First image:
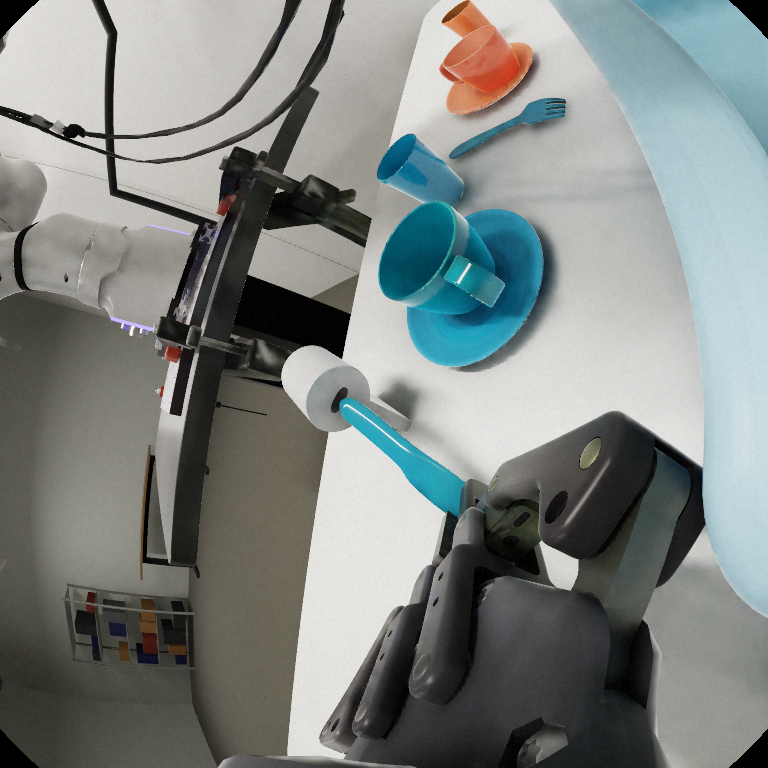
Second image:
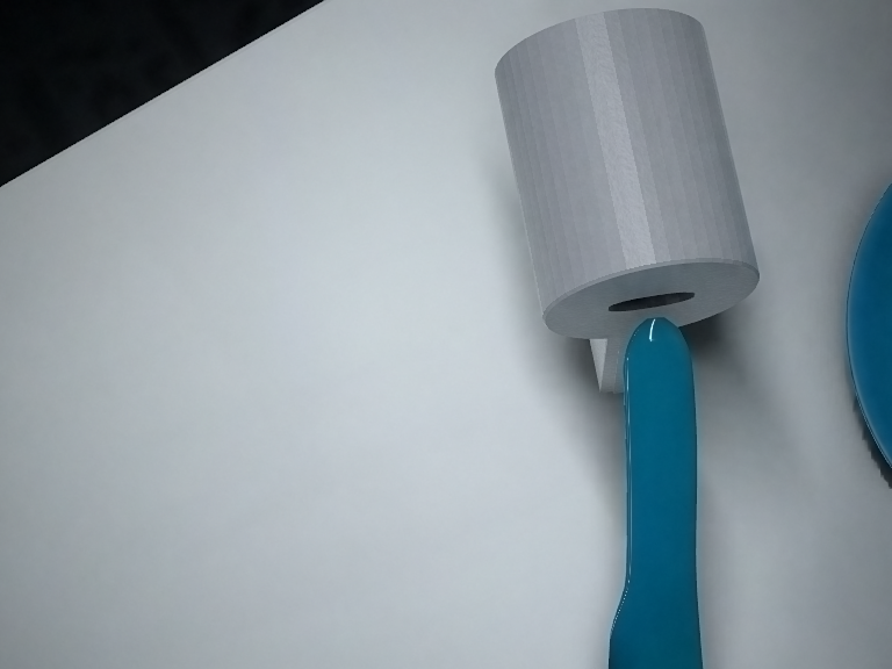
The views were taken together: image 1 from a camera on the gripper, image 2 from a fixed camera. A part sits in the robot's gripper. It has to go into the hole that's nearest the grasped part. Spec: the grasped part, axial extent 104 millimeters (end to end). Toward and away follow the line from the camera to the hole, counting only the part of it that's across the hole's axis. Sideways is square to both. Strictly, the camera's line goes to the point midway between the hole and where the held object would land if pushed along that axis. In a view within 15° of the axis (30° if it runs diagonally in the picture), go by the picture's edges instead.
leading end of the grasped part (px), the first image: [341, 401]
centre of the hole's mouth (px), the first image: [339, 400]
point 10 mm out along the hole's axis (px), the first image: [347, 407]
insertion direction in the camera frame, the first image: [-0.51, -0.32, 0.80]
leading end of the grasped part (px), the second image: [656, 318]
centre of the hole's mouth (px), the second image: [651, 301]
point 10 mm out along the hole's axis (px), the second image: [663, 357]
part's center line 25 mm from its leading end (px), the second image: [659, 465]
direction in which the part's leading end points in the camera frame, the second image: [-0.03, -0.99, -0.12]
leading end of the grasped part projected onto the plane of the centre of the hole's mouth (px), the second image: [653, 301]
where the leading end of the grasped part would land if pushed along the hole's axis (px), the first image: [339, 399]
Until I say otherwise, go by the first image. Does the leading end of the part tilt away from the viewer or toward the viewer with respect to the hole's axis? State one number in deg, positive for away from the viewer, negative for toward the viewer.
-26
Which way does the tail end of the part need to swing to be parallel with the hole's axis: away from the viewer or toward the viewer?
toward
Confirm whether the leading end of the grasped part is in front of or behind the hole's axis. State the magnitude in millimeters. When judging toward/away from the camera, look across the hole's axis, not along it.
in front, 0.4 mm
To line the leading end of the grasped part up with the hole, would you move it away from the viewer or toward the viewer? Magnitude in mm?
away, 0.4 mm
